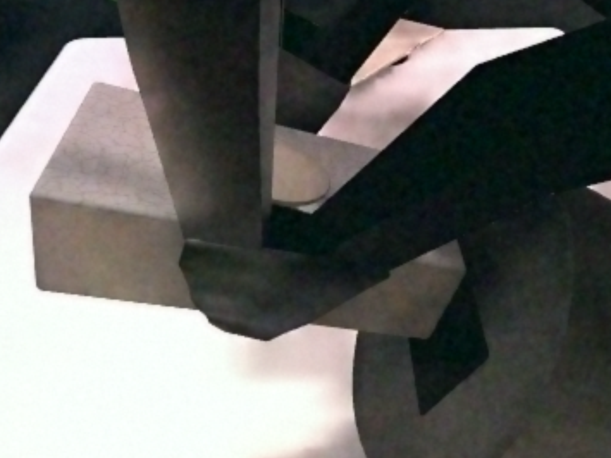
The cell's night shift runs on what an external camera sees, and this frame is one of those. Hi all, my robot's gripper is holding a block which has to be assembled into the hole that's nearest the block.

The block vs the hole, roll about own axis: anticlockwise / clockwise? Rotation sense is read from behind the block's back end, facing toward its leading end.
Anticlockwise
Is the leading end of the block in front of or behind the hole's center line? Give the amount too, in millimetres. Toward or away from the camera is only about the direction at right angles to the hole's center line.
6.3 mm behind
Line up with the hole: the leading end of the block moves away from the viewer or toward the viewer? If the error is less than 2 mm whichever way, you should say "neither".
Toward
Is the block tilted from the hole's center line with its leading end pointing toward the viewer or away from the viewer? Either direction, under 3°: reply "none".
Toward
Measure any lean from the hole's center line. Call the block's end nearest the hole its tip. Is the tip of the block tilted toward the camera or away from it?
toward
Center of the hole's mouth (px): x=437, y=310
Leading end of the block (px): x=432, y=246
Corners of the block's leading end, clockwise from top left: x=435, y=161, x=469, y=271, x=429, y=341, x=406, y=228
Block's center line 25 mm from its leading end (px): x=318, y=225
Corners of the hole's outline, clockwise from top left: x=452, y=215, x=490, y=356, x=420, y=418, x=399, y=277
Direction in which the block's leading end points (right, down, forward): [0.92, 0.16, 0.35]
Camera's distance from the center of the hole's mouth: 12.1 cm
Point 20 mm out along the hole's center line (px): x=353, y=282
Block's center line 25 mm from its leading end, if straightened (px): x=328, y=204
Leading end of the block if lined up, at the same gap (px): x=426, y=307
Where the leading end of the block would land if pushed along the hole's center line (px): x=443, y=250
